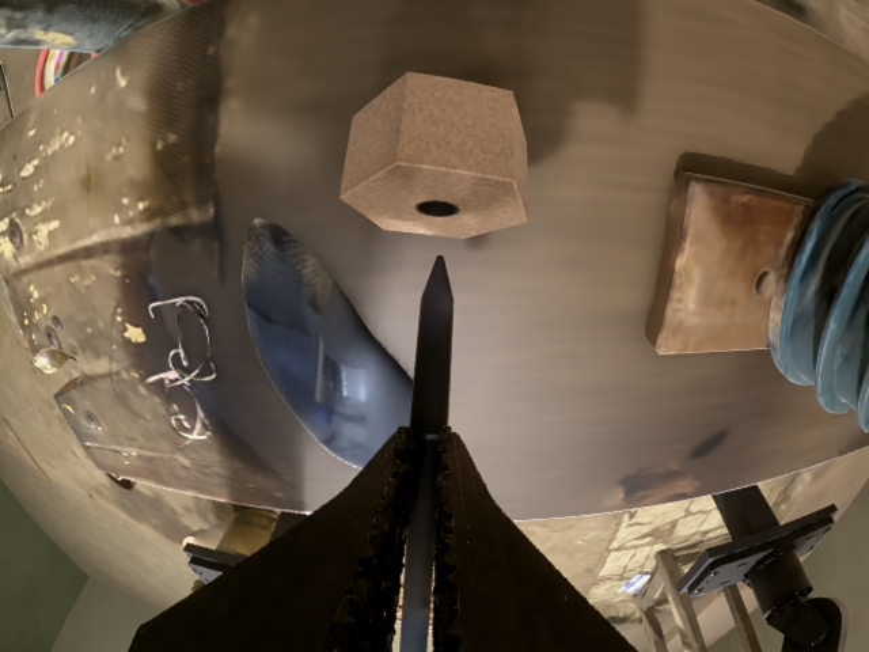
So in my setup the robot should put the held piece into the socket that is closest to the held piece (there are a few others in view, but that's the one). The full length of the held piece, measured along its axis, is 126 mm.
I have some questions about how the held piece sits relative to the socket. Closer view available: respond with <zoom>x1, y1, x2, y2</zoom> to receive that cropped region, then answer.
<zoom>340, 180, 560, 400</zoom>
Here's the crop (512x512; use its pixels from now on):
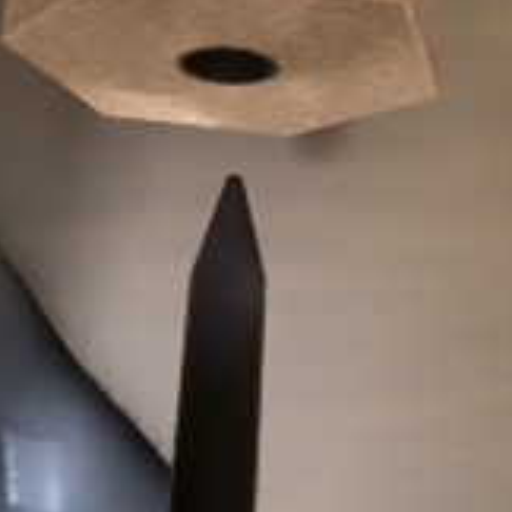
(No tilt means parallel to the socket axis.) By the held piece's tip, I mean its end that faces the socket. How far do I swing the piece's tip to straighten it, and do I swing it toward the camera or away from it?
8°, toward the camera
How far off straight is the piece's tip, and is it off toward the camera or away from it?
8°, away from the camera
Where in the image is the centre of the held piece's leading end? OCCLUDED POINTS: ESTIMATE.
(234, 177)
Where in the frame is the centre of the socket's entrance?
(227, 66)
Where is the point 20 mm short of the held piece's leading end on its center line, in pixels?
(223, 341)
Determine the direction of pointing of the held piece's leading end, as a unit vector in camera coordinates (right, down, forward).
[0.07, -0.97, 0.24]
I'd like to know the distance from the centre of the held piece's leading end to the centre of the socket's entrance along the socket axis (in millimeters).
14.0
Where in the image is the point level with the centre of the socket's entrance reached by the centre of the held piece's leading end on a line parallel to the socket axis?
(241, 68)
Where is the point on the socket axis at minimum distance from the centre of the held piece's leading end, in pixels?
(220, 176)
